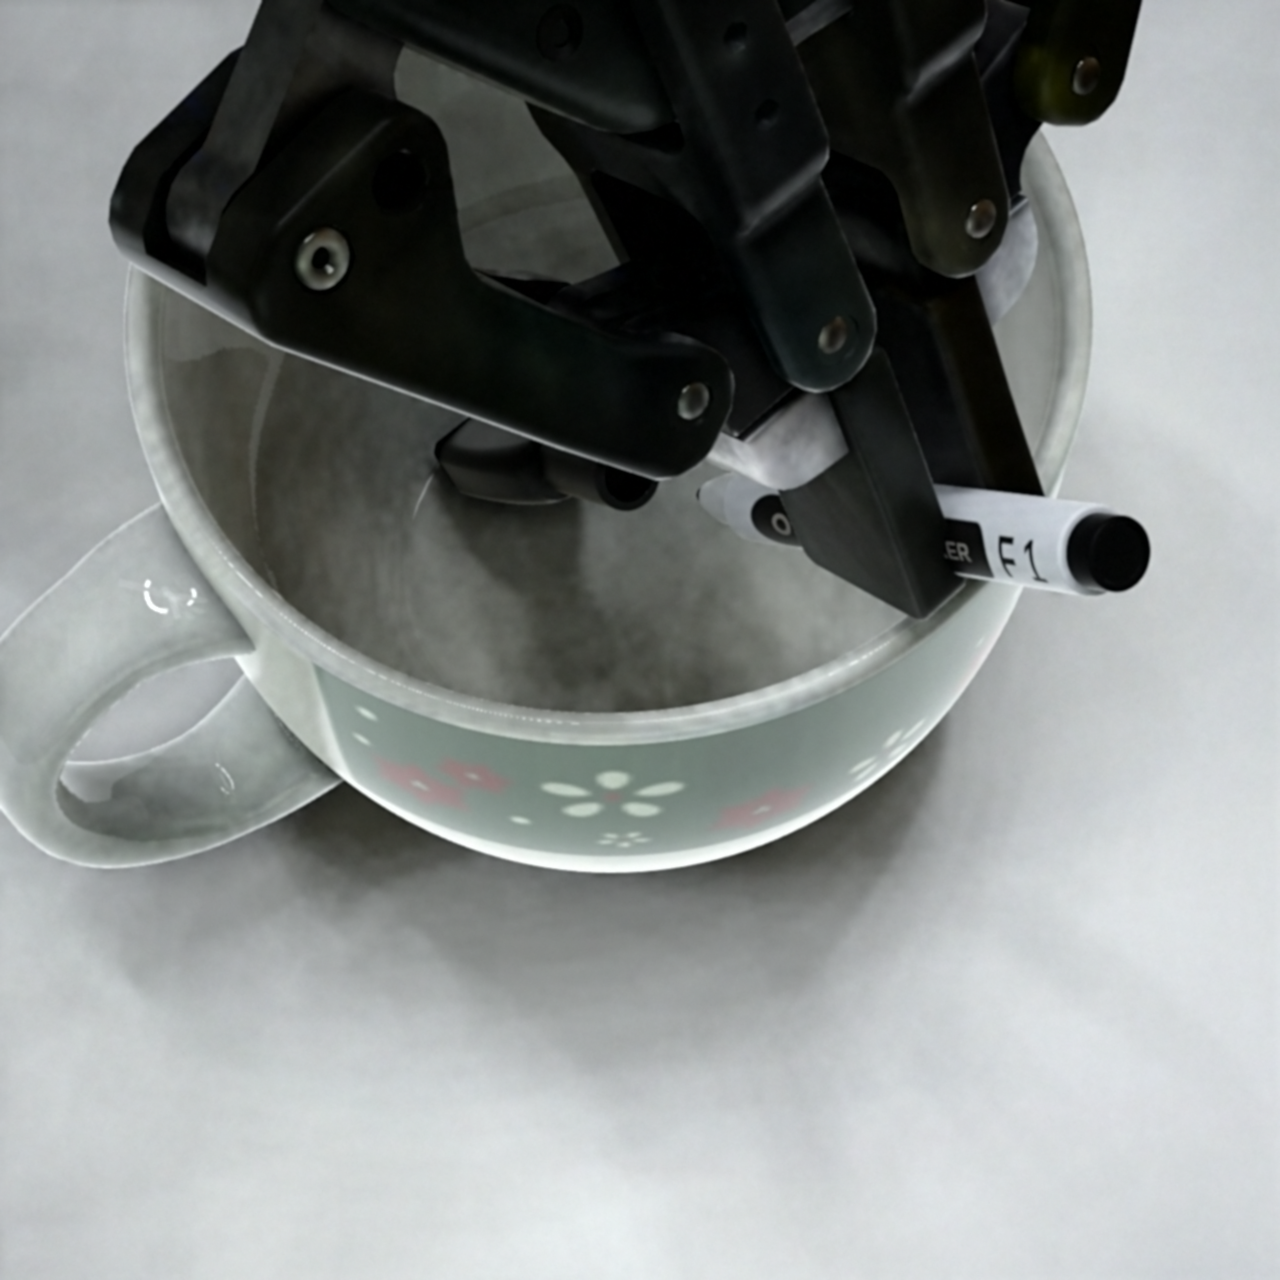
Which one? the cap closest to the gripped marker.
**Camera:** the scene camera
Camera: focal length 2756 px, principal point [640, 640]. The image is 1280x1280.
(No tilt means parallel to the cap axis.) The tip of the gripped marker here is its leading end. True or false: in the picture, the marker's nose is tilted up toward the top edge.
False
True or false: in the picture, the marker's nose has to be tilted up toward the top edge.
True
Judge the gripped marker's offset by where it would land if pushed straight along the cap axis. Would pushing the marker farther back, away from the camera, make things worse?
Yes
